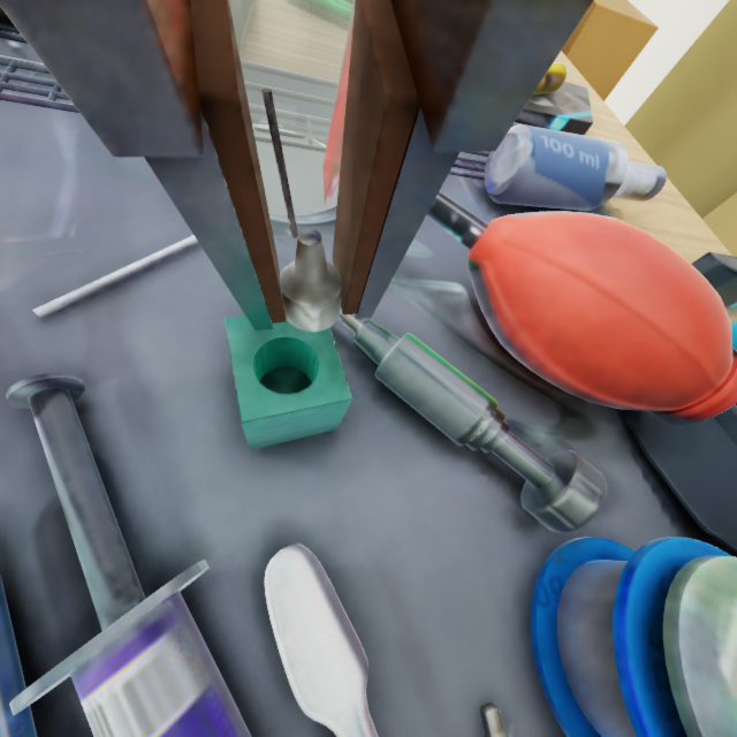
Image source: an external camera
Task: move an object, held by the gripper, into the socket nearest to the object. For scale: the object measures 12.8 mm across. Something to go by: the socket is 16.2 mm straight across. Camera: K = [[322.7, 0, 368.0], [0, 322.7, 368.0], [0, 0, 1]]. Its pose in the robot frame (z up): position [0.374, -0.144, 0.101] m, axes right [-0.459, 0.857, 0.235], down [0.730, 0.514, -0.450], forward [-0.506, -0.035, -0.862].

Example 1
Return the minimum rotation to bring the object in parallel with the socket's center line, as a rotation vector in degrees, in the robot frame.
[-5, -2, 0]
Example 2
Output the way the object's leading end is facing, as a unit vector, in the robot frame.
[-0.04, 0.10, -0.99]
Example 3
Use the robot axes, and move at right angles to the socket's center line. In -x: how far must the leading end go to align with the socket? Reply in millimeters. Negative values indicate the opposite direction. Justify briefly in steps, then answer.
Move right ≈ -4.7 mm, along [-0.49, 0.87, 0.00]
Move away from the camera ≈ -7.3 mm, along [-0.87, -0.49, 0.00]
x: -4.7 × -0.49 + -7.3 × -0.87 = 8.7 mm
=> -8.7
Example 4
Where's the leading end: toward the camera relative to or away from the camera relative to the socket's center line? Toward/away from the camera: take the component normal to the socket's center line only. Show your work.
Leading end at (312, 308), socket at (287, 364)
Gap along the axis ≈ 14.6 mm
Pushed straight in, it lands at (307, 341)
Its miss has a component of 24.4 px away from the camera
Scale that way ≈ 3.34 px/mm
Offset = 24.4 / 3.34 = 7.3 mm
=> Away
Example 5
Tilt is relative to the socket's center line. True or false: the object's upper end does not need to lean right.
false
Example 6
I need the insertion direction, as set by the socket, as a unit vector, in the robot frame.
[0.00, 0.00, -1.00]
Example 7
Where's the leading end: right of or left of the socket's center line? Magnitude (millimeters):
Right, 4.7 mm
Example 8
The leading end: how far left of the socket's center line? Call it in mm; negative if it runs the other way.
-4.7
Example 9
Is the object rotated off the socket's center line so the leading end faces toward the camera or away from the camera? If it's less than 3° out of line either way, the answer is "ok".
ok
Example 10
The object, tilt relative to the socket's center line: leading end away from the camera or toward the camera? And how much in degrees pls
Toward, 1°
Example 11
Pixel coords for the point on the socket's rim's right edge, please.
(319, 367)
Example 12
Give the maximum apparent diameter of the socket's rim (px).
66 px
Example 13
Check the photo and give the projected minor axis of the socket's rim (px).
57 px
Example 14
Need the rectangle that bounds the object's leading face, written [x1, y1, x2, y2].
[283, 286, 340, 332]
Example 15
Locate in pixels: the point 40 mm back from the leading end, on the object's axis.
(305, 98)
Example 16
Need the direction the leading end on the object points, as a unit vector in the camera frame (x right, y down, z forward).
[-0.13, 0.47, 0.87]
